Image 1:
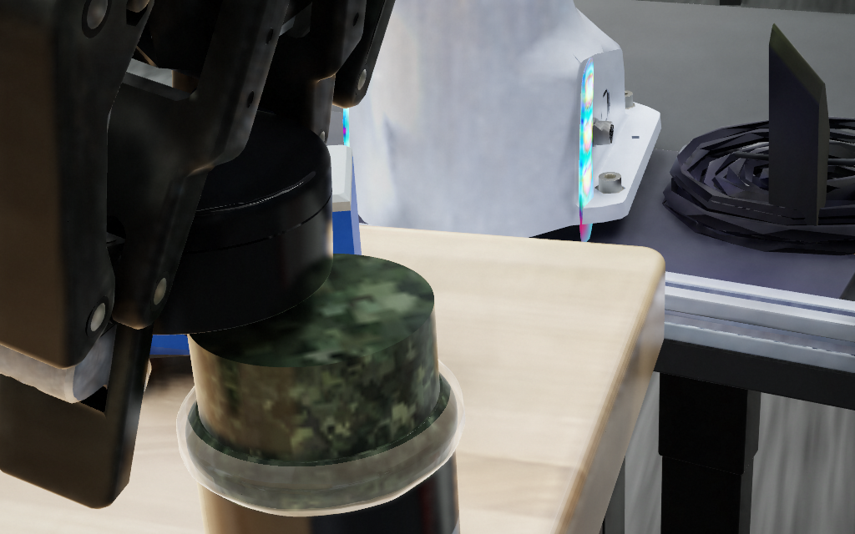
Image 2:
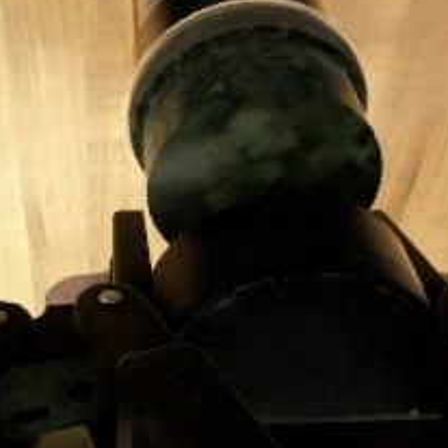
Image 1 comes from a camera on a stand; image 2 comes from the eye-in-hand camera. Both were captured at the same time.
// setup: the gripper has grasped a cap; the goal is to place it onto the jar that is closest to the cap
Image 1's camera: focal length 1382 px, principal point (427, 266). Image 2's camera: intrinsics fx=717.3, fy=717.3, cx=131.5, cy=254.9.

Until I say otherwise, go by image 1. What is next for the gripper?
Tilt the cap's back end 4.3° left, pivoting on its leading end. Move the cap 20.0 mm right and 5.9 mm closer to the camera. Then guide it straight on.
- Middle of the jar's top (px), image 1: (310, 305)
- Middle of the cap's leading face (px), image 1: (182, 263)
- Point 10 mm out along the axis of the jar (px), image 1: (304, 251)
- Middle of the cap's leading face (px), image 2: (275, 301)
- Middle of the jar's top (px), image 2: (263, 190)
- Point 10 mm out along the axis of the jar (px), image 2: (272, 228)
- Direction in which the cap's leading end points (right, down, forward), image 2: [-0.01, -0.64, 0.77]
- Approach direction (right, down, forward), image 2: [-0.02, -0.70, 0.71]
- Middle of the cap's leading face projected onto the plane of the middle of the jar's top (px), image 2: (268, 271)
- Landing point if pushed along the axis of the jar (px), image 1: (188, 305)
